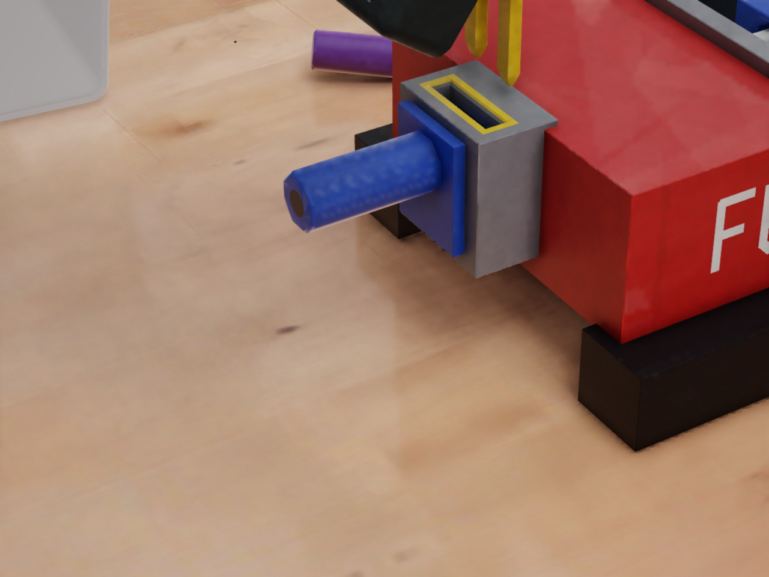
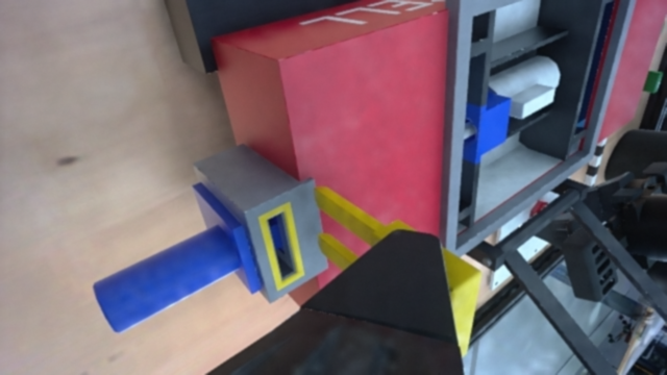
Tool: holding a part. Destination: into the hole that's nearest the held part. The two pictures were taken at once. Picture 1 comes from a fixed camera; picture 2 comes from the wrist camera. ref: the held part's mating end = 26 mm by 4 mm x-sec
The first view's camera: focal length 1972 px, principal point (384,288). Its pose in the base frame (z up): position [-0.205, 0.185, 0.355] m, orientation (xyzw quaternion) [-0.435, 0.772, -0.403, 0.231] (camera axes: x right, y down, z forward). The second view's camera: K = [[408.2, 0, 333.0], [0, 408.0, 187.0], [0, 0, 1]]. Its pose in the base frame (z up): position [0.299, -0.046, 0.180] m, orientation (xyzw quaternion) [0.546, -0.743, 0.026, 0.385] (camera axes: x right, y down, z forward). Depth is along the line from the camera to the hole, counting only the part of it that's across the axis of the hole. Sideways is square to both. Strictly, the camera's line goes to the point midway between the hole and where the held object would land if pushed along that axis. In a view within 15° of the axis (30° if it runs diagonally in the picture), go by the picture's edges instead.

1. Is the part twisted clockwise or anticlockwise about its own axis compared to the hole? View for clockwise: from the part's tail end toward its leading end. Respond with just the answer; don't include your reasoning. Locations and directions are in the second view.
clockwise
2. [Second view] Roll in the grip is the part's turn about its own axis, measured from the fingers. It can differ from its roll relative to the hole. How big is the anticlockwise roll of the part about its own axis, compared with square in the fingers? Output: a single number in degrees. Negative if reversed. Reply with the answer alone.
-5
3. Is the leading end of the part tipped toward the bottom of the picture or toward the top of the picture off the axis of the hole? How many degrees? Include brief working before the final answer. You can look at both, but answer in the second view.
Leading end at (317,216)
50 mm back along its center line: (427,300)
If it were straight, that would be at (427,299)
The difference has a component of 1.1 px toward the bottom of the picture
At about 3.84 px/mm, that's 1.1 / 3.84 = 0.3 mm
Its tail end leans asin(0.3 / 50) = 0° that way
So: 0°
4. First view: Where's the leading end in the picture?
(491,68)
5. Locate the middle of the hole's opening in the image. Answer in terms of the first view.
(467,103)
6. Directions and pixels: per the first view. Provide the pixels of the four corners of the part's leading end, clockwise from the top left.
(467,51), (474,49), (516,86), (508,88)
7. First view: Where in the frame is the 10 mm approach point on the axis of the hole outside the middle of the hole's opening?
(468,72)
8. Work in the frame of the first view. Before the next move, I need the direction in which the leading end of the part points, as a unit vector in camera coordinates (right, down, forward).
[0.01, 0.82, 0.57]
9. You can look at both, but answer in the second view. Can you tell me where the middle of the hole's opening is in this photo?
(283,248)
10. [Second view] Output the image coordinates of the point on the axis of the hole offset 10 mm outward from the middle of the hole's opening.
(298,263)
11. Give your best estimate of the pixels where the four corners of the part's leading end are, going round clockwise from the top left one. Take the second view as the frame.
(312,187), (318,184), (322,242), (316,245)
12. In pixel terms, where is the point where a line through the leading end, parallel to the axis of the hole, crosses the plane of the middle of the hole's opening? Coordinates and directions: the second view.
(312,212)
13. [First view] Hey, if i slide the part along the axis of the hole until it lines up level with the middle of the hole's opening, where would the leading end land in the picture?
(491,79)
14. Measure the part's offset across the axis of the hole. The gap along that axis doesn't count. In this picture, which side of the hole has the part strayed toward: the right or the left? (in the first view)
It has strayed toward the right.
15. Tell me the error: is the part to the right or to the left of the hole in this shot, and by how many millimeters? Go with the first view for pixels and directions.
To the right, 6.5 millimeters
